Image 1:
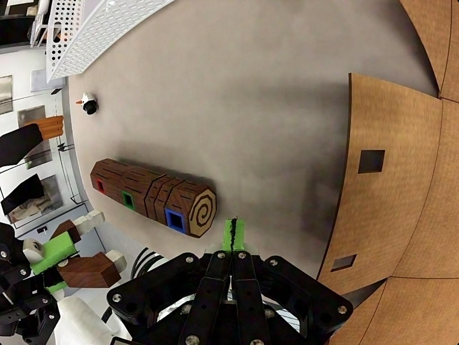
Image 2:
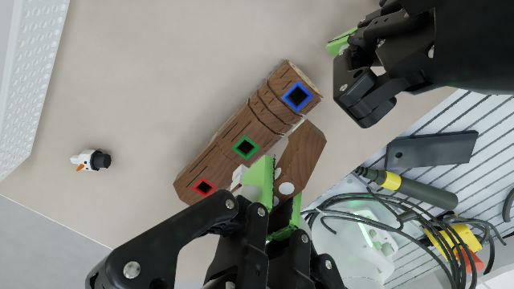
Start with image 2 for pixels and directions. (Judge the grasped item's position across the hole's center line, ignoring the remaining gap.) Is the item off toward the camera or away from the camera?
away from the camera
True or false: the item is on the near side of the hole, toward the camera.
False
